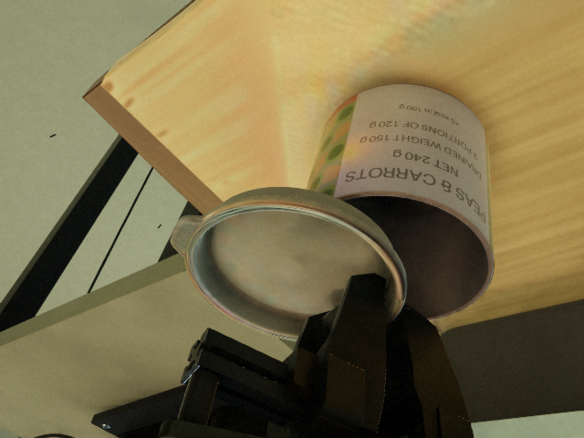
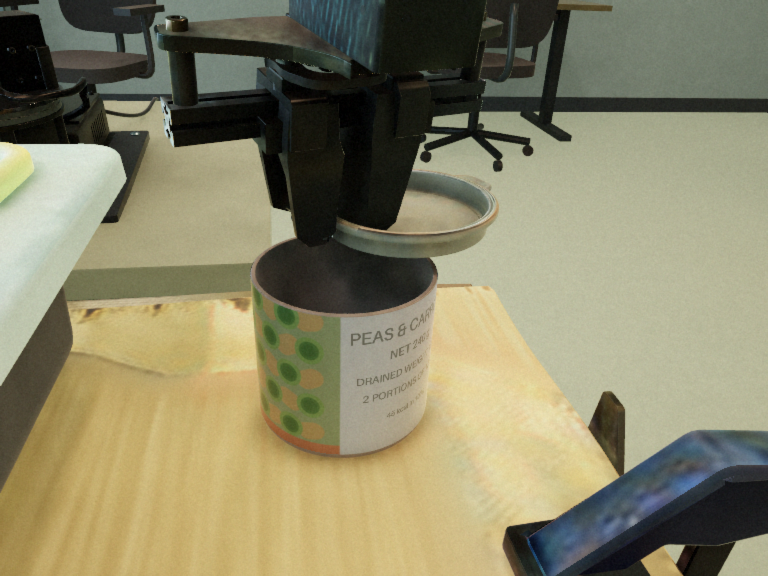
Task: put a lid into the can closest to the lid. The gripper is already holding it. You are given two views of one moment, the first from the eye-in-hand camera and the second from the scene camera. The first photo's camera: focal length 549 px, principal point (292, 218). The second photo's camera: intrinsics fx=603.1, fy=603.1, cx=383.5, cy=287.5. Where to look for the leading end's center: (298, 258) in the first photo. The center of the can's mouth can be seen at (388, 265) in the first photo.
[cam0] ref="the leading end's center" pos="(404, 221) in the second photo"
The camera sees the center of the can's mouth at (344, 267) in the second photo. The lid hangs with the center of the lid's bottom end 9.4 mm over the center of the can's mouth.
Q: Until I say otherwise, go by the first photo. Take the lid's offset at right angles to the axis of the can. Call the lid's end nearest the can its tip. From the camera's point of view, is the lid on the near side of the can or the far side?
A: The near side.
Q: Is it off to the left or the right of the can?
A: left
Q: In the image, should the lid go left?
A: No
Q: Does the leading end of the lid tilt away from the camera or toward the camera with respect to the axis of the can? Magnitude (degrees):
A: 0°
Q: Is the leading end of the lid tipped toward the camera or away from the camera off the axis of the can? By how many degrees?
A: 0°
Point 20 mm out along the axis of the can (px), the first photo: (381, 318)
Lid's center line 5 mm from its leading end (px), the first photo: (294, 271)
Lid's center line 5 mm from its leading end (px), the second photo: (405, 208)
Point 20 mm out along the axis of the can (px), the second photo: (345, 212)
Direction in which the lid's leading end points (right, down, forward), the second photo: [-0.03, 0.87, 0.50]
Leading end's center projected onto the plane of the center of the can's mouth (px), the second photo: (403, 245)
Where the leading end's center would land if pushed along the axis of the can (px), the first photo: (304, 235)
